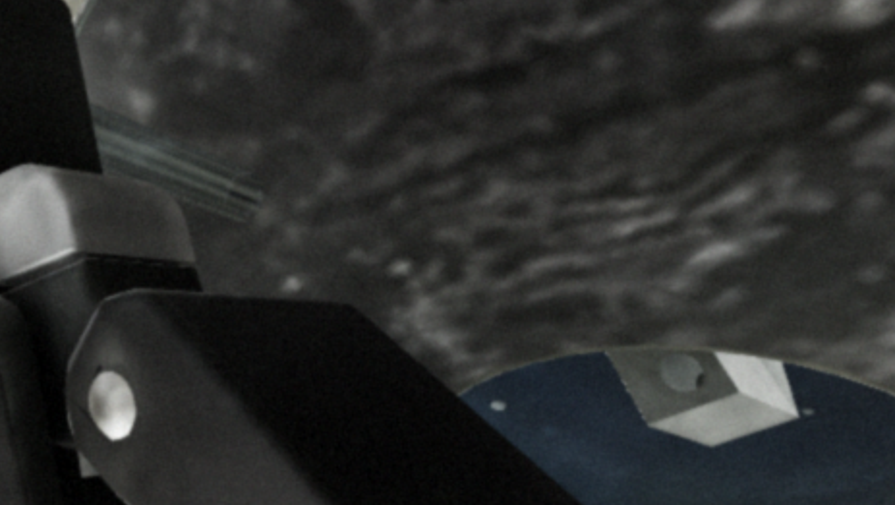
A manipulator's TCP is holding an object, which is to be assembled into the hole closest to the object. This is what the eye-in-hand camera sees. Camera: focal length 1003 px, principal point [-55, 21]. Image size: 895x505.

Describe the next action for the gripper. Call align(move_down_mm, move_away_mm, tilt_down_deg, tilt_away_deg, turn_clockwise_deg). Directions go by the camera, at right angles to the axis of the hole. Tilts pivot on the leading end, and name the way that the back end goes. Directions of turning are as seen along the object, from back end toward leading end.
align(-0.8, -0.2, 0, -7, 0)
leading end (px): [244, 196]
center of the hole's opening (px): [681, 372]
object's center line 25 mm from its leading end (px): [112, 142]
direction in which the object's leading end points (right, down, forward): [0.82, 0.35, 0.44]
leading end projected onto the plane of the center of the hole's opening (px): [679, 375]
